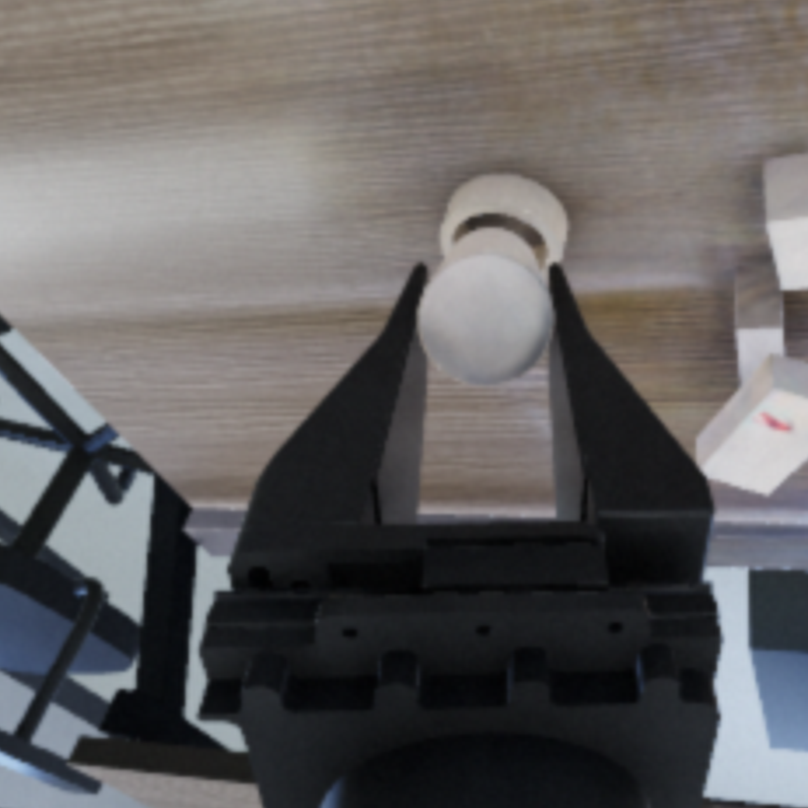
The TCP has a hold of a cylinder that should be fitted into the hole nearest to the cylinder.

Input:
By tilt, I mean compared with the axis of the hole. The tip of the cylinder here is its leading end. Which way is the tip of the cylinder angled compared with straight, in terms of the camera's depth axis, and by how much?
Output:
Away from the camera, 43°

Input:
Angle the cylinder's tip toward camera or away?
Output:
toward

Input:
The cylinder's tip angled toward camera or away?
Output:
away
